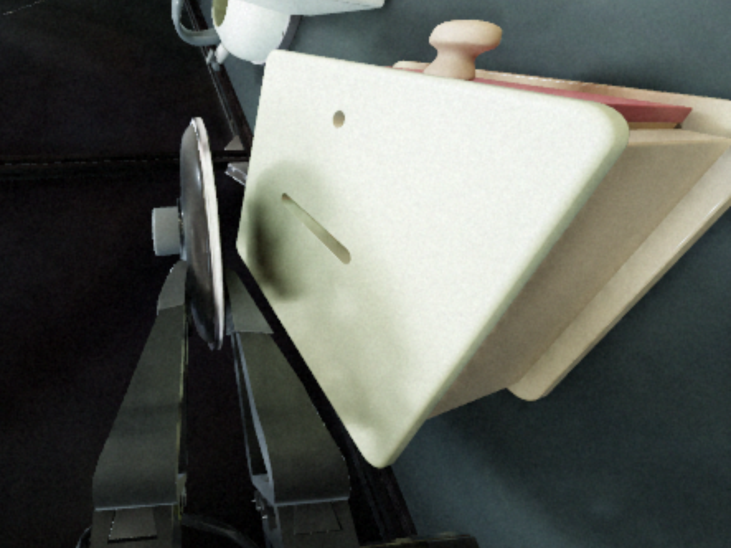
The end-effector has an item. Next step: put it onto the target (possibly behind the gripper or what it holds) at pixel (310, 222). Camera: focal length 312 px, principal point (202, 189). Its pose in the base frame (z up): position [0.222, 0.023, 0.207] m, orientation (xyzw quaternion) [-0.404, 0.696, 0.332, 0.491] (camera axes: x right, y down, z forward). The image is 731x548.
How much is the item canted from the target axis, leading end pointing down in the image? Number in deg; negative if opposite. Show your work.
Leading end at (209, 228)
30 mm back along its center line: (155, 232)
If it were straight, that would be at (155, 234)
The difference has a component of 1.5 px up in the image
At about 1.86 px/mm, that's 1.5 / 1.86 = 0.8 mm
Its rear end leans asin(0.8 / 30) = 2° that way, so its leading end points down in the image
So: 2

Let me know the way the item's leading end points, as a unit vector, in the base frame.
[-0.09, -0.20, -0.98]

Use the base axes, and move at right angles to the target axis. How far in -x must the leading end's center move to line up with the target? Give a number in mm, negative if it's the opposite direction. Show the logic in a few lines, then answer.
Move down in the image ≈ 3.0 mm, along [-0.95, 0.31, 0.00]
Move away from the camera ≈ -32.0 mm, along [0.31, 0.95, 0.00]
x: 3.0 × -0.95 + -32.0 × 0.31 = -12.8 mm
So: 12.8

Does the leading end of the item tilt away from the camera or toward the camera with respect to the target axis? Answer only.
Toward

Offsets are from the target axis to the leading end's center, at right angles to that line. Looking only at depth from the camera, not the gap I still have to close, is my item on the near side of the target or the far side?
It's on the far side.

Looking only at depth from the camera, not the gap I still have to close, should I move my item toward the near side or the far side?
Toward the near side.

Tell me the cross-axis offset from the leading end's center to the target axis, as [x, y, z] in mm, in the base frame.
[-12.6, -29.5, 0.0]
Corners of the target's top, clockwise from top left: (267, 48), (632, 113), (373, 475), (234, 248)
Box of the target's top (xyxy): [234, 48, 632, 475]
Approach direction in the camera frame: [0.95, -0.07, 0.30]
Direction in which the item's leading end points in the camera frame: [0.99, -0.07, 0.08]
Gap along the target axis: 43.3 mm
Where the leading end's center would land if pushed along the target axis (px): (277, 221)
